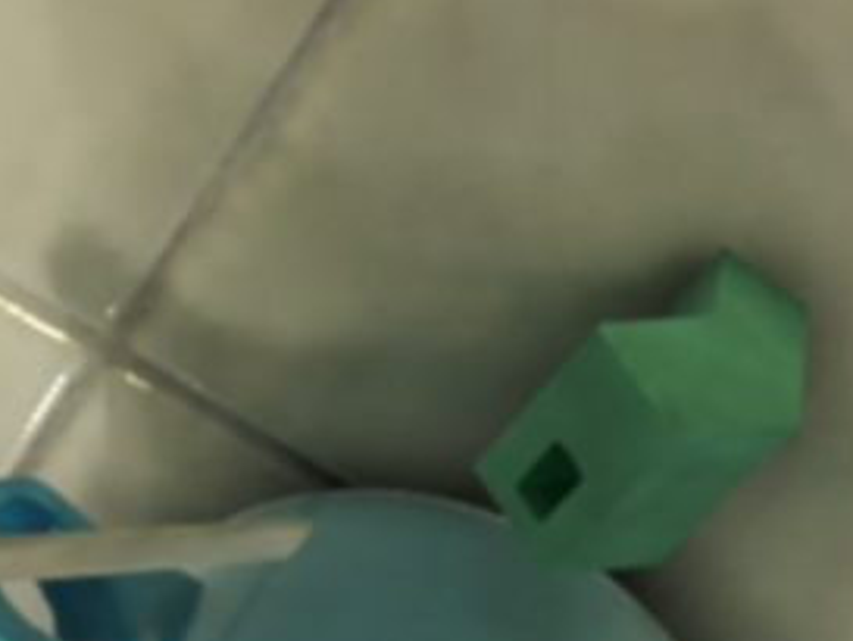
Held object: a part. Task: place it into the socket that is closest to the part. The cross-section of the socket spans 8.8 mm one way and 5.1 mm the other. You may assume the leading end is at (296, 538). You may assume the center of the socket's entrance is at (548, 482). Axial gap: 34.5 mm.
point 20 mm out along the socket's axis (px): (403, 497)
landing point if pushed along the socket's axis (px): (554, 509)
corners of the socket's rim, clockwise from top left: (557, 437), (585, 477), (539, 525), (513, 486)
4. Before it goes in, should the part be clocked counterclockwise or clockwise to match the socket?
clockwise
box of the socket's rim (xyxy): [513, 437, 585, 525]
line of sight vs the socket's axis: 45 degrees
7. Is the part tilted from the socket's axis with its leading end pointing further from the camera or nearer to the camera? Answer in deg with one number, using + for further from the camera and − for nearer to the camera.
26
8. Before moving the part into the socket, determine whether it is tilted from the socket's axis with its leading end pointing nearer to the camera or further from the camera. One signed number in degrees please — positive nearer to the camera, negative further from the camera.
-26
